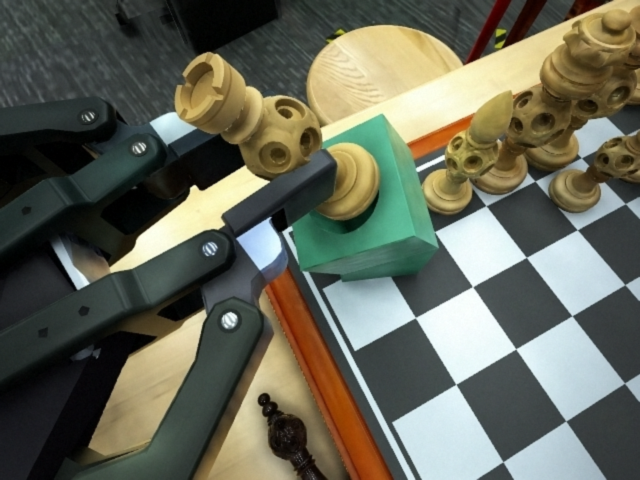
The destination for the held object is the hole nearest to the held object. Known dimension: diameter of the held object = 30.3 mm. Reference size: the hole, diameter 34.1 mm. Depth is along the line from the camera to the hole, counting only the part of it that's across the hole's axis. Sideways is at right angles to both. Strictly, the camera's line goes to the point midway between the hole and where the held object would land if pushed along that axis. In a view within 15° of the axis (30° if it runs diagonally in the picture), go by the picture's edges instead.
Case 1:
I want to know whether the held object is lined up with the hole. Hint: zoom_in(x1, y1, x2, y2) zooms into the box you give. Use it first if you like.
zoom_in(130, 0, 470, 340)
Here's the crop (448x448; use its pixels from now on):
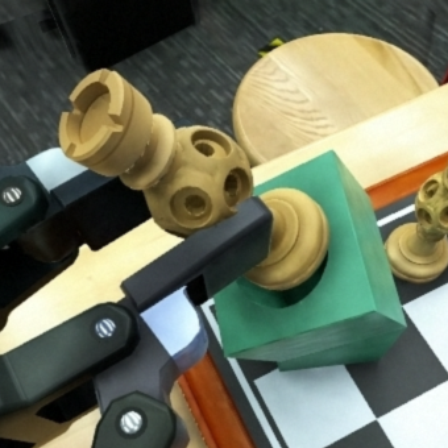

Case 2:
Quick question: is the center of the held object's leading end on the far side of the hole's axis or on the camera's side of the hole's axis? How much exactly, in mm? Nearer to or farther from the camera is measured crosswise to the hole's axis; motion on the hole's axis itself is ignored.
camera's side, 3 mm

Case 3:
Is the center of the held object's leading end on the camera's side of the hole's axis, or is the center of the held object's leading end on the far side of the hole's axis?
camera's side

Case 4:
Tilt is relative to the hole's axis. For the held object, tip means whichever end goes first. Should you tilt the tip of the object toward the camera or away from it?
away

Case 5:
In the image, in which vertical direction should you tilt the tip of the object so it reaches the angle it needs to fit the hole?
Up

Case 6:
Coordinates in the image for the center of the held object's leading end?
(286, 244)

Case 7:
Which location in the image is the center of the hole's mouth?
(278, 256)

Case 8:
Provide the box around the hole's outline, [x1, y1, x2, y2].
[233, 204, 328, 308]

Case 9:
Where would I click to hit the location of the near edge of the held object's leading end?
(323, 264)

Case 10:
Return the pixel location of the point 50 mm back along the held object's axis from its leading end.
(180, 171)

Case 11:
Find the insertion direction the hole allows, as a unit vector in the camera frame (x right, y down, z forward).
[0.49, 0.12, 0.86]

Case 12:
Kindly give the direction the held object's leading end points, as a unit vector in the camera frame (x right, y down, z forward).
[0.53, 0.18, 0.83]

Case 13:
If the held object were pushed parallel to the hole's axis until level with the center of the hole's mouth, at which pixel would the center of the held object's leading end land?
(292, 247)

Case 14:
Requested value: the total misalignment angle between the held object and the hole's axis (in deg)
4°
